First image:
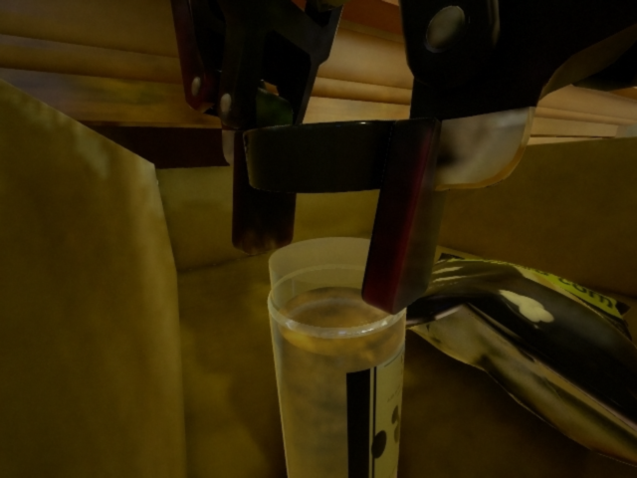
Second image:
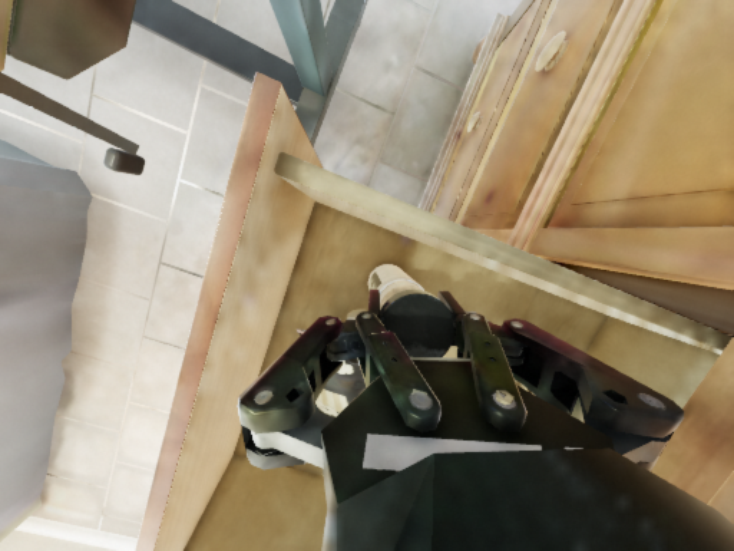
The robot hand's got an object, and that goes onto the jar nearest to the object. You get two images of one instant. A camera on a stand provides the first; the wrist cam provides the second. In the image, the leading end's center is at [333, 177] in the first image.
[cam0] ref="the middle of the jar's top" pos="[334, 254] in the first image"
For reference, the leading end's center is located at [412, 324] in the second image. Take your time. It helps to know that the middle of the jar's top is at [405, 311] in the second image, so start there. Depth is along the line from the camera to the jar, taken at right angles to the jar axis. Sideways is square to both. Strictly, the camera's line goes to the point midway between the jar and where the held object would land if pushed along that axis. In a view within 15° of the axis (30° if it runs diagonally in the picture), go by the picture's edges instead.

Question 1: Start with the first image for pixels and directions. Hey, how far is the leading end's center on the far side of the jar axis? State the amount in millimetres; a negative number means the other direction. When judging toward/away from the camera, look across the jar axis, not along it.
0
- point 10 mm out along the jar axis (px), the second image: [408, 317]
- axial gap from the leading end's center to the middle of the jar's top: 22 mm
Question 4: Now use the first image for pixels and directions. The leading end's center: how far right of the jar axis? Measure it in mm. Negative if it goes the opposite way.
0
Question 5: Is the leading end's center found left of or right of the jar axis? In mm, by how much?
0 mm
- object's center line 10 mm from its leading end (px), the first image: [332, 138]
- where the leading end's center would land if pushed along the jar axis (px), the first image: [335, 254]
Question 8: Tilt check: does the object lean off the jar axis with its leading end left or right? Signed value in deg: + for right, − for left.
0
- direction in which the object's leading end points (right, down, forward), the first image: [0.05, 0.93, 0.36]
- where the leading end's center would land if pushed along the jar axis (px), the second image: [405, 311]
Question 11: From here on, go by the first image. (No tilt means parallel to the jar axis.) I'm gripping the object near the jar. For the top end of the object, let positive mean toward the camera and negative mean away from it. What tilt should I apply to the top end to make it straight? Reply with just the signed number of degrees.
-4
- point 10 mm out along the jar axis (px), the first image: [333, 221]
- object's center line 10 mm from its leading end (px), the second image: [416, 330]
